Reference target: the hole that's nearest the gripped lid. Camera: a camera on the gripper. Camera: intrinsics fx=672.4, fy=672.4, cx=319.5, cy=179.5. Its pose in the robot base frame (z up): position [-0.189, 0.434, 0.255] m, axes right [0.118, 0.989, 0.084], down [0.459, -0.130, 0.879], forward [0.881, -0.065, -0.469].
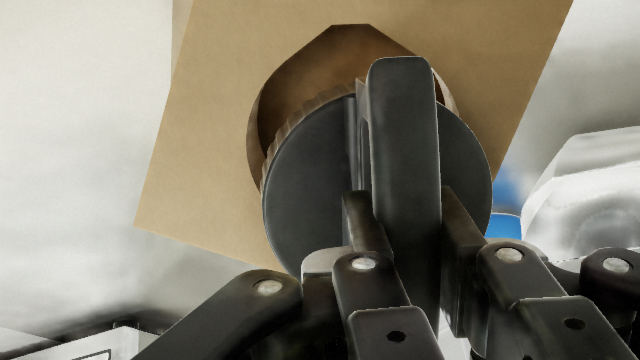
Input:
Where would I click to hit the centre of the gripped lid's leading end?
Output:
(368, 186)
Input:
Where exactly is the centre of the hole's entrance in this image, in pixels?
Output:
(353, 145)
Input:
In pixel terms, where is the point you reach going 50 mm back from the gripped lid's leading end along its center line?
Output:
(399, 241)
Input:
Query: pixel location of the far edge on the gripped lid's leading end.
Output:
(380, 284)
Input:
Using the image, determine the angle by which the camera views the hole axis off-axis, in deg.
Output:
15°
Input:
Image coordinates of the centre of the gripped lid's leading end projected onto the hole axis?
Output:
(353, 155)
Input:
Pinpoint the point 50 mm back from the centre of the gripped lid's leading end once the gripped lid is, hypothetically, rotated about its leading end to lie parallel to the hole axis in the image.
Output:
(377, 249)
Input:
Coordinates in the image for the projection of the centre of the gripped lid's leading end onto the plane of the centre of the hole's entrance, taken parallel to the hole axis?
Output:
(366, 175)
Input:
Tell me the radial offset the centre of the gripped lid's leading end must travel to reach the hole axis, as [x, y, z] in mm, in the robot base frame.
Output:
[-7.9, -3.2, -7.7]
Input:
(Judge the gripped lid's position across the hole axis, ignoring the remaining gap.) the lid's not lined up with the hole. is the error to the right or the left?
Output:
to the right
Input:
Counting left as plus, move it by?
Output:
3.3 mm
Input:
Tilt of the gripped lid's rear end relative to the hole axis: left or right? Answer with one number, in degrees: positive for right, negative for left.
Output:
7
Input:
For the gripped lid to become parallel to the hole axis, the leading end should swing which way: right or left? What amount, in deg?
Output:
right, 7°
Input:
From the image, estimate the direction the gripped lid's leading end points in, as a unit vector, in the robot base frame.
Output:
[0.71, -0.12, -0.69]
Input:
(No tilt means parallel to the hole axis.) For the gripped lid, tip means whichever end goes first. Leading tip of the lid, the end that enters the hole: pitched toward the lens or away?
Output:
Away
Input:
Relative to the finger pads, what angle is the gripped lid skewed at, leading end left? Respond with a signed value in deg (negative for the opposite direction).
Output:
1
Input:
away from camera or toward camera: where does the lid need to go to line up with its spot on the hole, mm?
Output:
toward camera, 11.0 mm
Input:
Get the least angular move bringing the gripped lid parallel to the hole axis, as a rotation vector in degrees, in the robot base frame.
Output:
[5, 1, 5]
